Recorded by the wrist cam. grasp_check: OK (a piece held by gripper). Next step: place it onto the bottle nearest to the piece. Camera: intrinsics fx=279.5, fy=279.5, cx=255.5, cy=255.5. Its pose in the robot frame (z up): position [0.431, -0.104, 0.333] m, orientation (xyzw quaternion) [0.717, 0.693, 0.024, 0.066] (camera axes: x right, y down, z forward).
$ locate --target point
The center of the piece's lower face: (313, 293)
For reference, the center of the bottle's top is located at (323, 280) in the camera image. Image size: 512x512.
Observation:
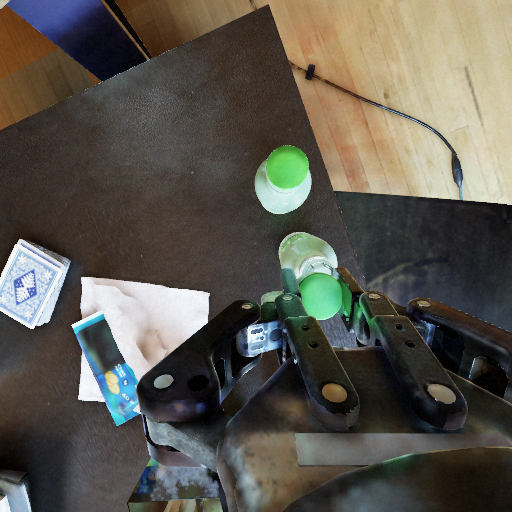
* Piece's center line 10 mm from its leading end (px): (316, 294)
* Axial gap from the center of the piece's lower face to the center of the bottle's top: 10 mm
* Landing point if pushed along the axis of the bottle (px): (310, 289)

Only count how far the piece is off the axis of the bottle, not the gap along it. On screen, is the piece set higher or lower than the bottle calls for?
lower

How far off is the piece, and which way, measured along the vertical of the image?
5 mm toward the bottom

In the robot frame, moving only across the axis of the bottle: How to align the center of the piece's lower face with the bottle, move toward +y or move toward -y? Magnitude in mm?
+y, 8 mm

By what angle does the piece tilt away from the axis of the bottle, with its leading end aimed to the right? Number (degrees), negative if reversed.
-3

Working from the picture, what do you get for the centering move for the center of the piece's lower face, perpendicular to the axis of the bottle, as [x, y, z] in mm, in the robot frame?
[-5.1, 7.6, 0.0]

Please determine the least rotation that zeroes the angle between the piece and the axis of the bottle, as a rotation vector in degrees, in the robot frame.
[3, 9, 0]

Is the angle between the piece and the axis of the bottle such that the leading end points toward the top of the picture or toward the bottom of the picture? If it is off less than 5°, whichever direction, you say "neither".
Down
